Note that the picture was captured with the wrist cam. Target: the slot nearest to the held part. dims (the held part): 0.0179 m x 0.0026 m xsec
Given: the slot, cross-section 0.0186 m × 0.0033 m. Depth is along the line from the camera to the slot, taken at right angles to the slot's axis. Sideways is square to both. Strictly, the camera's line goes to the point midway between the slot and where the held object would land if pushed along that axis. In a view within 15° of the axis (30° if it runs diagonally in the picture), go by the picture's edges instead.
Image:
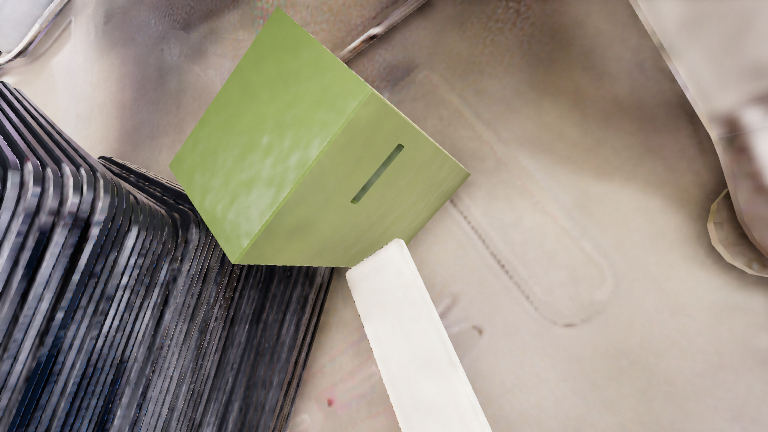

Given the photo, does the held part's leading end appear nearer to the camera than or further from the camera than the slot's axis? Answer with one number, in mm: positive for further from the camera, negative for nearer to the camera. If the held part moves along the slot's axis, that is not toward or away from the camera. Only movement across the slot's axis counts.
9
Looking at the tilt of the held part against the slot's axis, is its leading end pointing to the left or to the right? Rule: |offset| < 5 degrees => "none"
right
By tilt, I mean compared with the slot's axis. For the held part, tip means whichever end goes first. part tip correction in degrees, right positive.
-17
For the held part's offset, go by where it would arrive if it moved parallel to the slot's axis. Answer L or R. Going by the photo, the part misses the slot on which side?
L
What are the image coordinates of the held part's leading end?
(372, 255)
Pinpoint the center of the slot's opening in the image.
(377, 174)
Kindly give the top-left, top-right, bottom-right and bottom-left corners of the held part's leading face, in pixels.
(343, 272), (397, 235), (403, 237), (349, 273)
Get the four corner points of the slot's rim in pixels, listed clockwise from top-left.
(399, 142), (405, 146), (356, 204), (349, 202)
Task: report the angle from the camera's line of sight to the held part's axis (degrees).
66 degrees
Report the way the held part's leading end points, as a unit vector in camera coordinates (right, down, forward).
[-0.36, -0.80, 0.47]
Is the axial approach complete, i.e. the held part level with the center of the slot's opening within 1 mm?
no
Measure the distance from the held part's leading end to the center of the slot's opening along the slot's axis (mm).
11 mm
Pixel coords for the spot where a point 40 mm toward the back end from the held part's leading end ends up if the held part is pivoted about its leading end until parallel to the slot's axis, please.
(489, 390)
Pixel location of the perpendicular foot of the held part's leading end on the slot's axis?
(406, 204)
